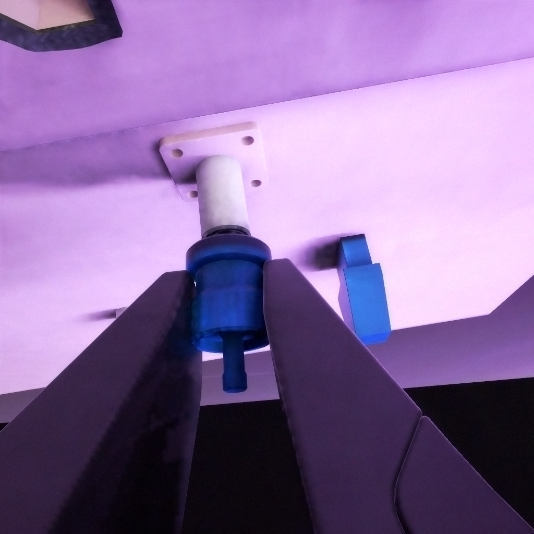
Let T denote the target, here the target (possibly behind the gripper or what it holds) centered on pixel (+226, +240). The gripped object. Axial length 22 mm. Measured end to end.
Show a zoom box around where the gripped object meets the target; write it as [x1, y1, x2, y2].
[60, 180, 360, 480]
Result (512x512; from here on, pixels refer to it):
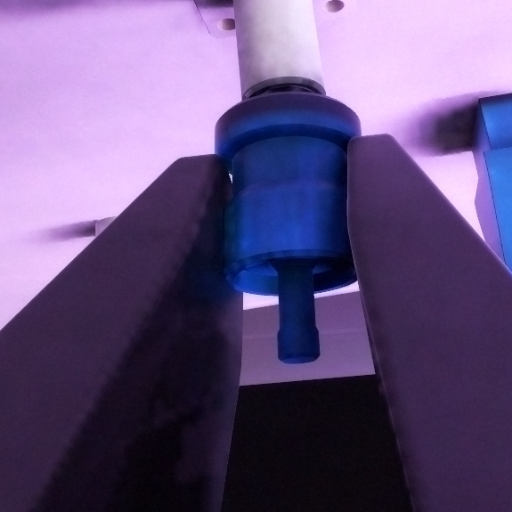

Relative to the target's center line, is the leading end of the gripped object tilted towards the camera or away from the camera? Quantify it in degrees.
0.4° away

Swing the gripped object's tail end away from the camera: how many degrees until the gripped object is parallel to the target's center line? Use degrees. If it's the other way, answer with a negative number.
0.4
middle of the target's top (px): [284, 103]

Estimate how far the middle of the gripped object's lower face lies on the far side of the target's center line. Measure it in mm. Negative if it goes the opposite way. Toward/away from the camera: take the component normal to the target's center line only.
-2

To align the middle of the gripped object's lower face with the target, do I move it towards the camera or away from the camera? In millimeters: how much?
2 mm away
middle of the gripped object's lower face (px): [288, 126]

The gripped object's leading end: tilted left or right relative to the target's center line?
right

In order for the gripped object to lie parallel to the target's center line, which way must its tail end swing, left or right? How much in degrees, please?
3.5° right
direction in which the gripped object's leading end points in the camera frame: [-0.08, -0.90, 0.44]
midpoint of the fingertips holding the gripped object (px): [305, 168]
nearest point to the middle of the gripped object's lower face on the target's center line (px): [288, 134]
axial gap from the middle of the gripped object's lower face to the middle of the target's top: 4 mm
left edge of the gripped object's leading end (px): [215, 130]
